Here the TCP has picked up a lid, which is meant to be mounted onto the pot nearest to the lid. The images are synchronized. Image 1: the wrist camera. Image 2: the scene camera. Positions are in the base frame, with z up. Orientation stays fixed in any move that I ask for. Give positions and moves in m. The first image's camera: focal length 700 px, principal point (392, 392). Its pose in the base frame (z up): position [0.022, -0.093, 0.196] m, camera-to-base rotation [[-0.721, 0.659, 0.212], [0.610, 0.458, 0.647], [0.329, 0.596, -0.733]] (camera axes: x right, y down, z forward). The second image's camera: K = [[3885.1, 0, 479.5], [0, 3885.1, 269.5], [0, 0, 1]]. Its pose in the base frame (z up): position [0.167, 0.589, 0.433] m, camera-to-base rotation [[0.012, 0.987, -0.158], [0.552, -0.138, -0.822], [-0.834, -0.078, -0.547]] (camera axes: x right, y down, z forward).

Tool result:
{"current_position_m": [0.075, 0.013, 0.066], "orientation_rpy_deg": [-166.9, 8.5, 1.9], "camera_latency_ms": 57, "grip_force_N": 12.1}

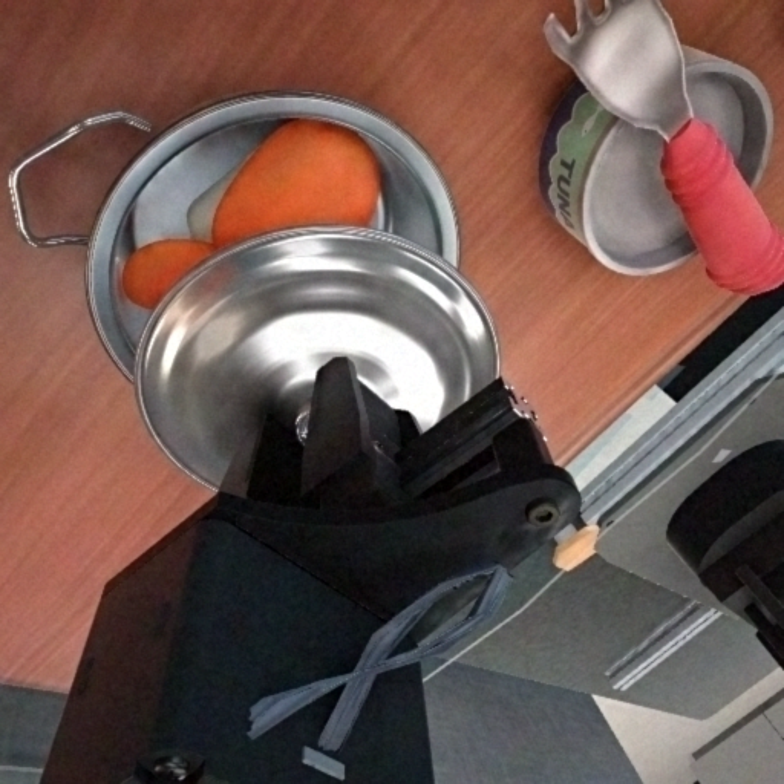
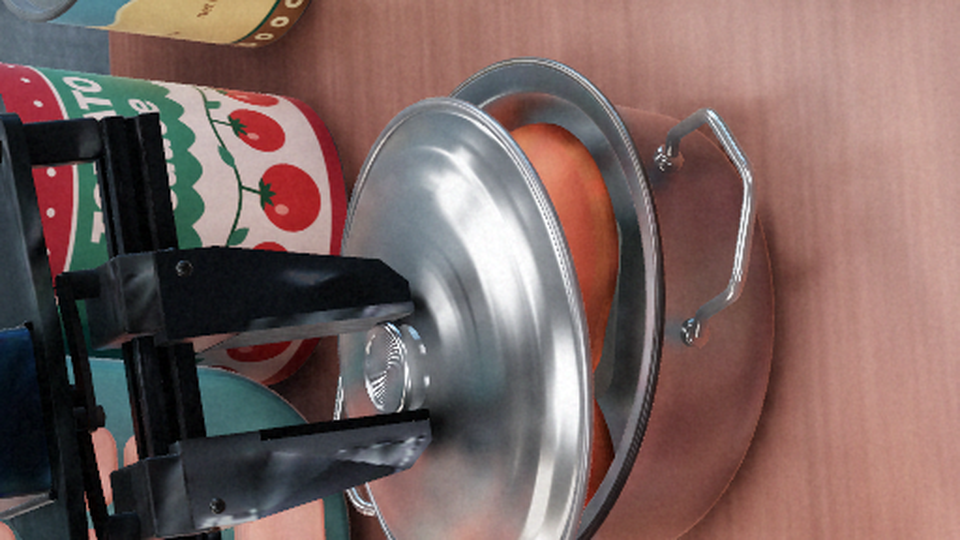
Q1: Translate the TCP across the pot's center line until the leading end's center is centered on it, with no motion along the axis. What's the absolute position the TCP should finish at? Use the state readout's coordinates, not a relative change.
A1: [0.065, -0.004, 0.066]
